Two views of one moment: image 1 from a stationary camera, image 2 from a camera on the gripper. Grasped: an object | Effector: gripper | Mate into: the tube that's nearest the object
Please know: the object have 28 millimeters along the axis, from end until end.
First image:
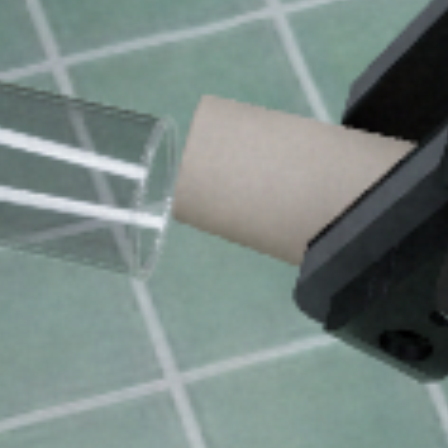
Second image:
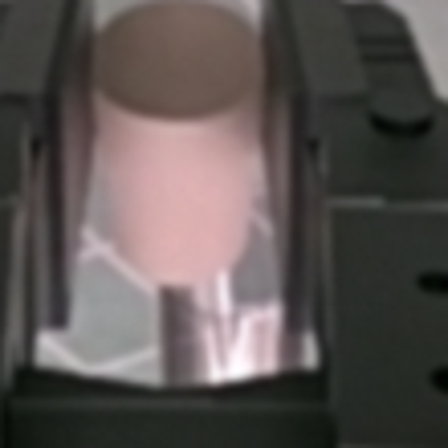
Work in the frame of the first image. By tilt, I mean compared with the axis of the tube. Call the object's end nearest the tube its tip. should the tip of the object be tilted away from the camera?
yes

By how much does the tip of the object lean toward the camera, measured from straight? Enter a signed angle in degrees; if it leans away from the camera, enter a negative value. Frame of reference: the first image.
6°

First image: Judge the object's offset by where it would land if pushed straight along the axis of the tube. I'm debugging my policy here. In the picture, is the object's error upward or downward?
Upward

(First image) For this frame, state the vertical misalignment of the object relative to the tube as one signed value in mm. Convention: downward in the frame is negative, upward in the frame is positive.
+5.8 mm

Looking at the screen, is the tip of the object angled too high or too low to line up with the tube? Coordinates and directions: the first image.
Too high

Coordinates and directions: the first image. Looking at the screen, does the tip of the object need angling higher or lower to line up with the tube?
Lower

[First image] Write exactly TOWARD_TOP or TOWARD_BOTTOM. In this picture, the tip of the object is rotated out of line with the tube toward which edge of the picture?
TOWARD_TOP

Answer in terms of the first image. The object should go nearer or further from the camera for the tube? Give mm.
Nearer, 3.2 mm.
